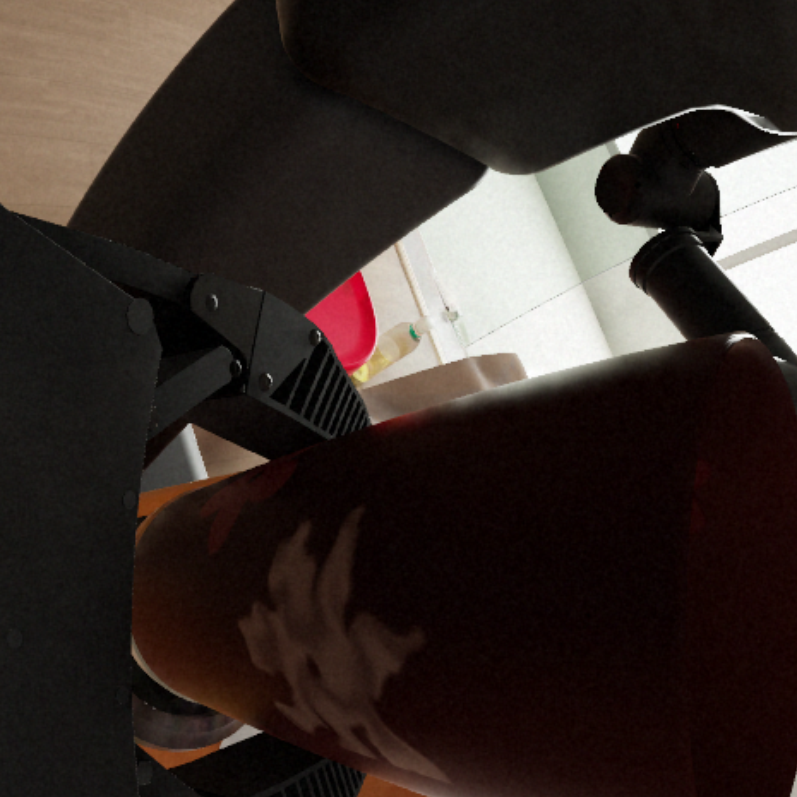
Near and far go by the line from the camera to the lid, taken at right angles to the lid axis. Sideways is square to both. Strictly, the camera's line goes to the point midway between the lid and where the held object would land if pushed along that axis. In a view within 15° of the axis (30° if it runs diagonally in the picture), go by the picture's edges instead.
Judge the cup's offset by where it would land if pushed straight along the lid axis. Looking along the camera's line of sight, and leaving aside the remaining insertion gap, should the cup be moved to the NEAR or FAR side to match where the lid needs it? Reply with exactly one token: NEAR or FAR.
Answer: FAR
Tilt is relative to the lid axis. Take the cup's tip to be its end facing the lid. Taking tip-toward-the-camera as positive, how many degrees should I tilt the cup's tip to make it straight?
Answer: 8.4 degrees
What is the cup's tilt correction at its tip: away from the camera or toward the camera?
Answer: The tip needs 8.4° toward the camera.
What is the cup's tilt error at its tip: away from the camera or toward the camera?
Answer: The tip is off by 8.4° away from the camera.
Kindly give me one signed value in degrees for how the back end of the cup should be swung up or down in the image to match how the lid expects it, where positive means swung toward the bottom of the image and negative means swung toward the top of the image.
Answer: -14.8°
